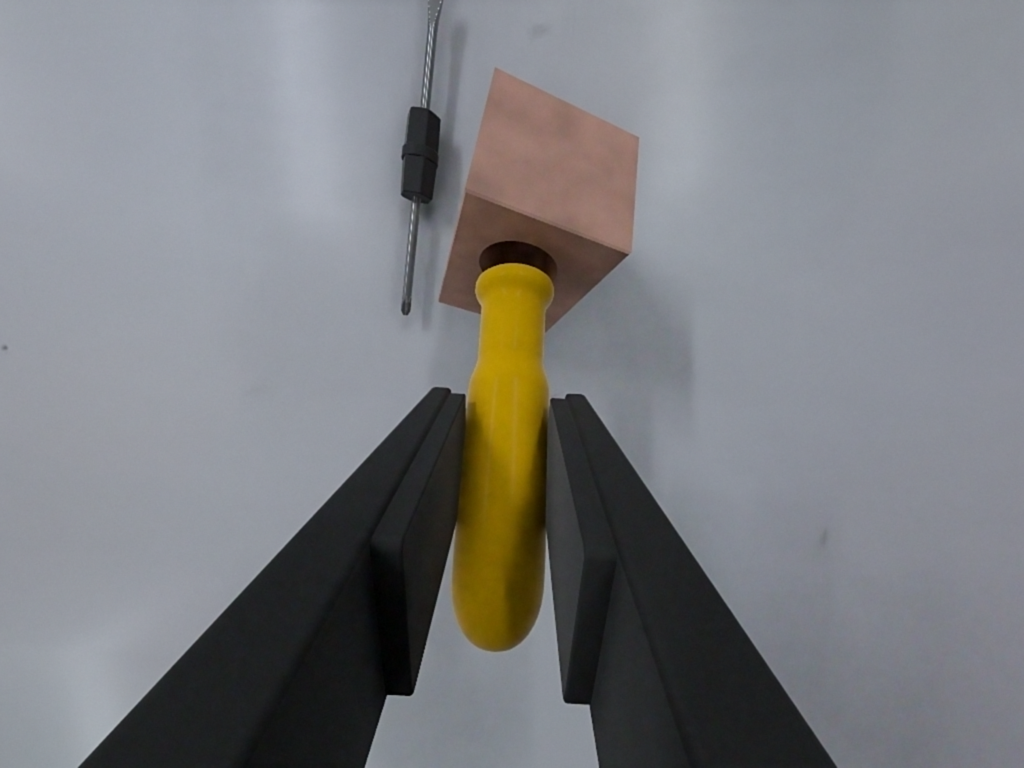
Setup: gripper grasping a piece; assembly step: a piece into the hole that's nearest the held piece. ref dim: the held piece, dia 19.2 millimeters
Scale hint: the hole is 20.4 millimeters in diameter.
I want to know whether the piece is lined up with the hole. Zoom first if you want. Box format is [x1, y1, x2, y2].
[270, 110, 780, 620]
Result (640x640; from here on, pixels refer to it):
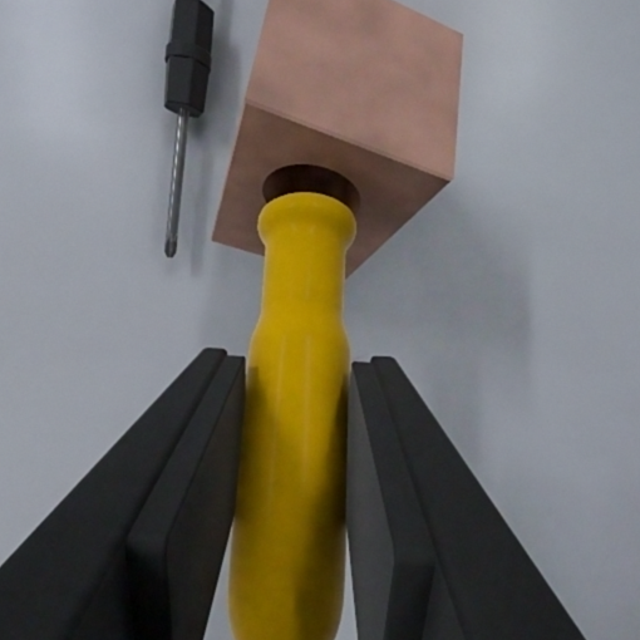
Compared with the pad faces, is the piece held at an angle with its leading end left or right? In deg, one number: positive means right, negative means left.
0
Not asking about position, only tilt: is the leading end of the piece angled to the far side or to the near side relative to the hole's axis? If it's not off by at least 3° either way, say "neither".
neither
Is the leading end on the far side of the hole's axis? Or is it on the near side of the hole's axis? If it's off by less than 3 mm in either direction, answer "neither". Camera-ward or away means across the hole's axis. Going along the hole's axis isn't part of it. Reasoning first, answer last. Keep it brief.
Leading end at [307, 219], hole at [311, 198]
Gap along the axis ≈ 6.1 mm
Pushed straight in, it lands at [312, 193]
Its miss has a component of 5.3 px to the near side
Scale that way ≈ 3.0 px/mm
Offset = 5.3 / 3.0 = 1.8 mm
=> neither
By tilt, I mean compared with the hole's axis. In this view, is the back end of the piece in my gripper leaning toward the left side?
No
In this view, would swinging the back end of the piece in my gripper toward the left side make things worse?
No
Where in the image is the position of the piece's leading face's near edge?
[312, 188]
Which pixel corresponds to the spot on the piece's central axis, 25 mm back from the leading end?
[300, 339]
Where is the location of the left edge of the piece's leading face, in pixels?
[258, 214]
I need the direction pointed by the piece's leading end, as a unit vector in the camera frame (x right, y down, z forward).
[0.05, -0.95, 0.30]
